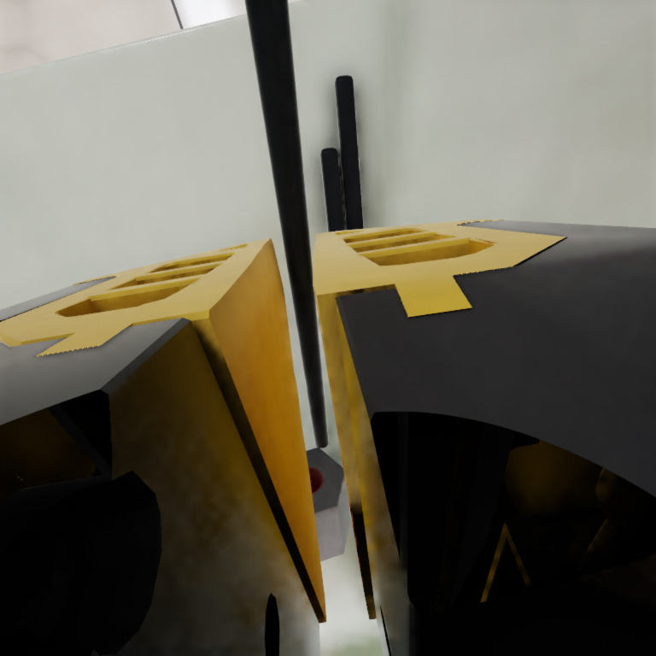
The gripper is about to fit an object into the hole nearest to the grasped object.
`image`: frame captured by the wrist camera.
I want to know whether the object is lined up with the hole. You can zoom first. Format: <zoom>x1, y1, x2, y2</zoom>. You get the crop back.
<zoom>230, 340, 400, 510</zoom>
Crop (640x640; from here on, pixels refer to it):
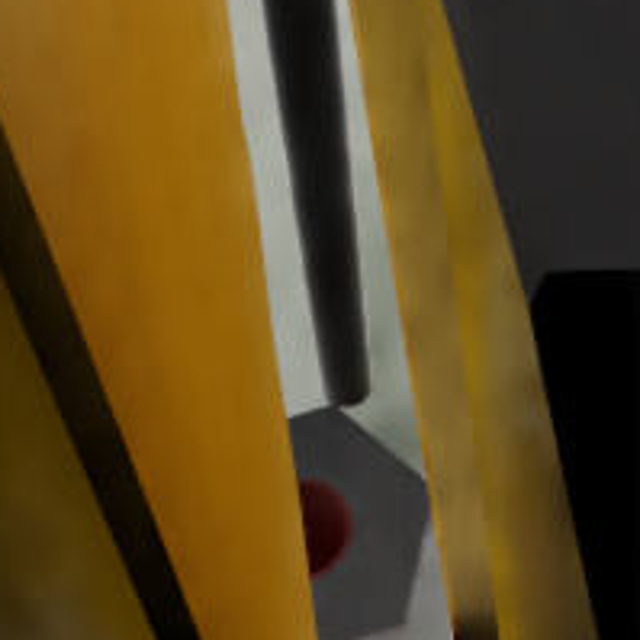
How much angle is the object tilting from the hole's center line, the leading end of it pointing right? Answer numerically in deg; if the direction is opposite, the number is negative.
-1
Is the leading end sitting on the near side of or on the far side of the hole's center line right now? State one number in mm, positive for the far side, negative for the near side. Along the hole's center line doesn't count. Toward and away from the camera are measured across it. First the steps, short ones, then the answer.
Leading end at [347, 393], hole at [297, 529]
Gap along the axis ≈ 16.5 mm
Pushed straight in, it lands at [363, 491]
Its miss has a component of 22.6 px to the far side
Scale that way ≈ 10.34 px/mm
Offset = 22.6 / 10.34 = 2.2 mm
Answer: 2.2
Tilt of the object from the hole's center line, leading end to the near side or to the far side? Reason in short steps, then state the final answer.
If it were straight, the object would be seen about 32° from end-on
It's seen about 36° from end-on
Its rear end leans 36 - 32 = 4° to the far side, so its leading end points to the near side
Answer: near side
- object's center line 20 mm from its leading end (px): [327, 232]
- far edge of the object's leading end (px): [343, 372]
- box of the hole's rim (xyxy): [248, 483, 346, 577]
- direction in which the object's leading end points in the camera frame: [0.07, 0.79, 0.61]
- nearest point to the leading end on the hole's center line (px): [276, 433]
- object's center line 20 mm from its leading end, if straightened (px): [325, 250]
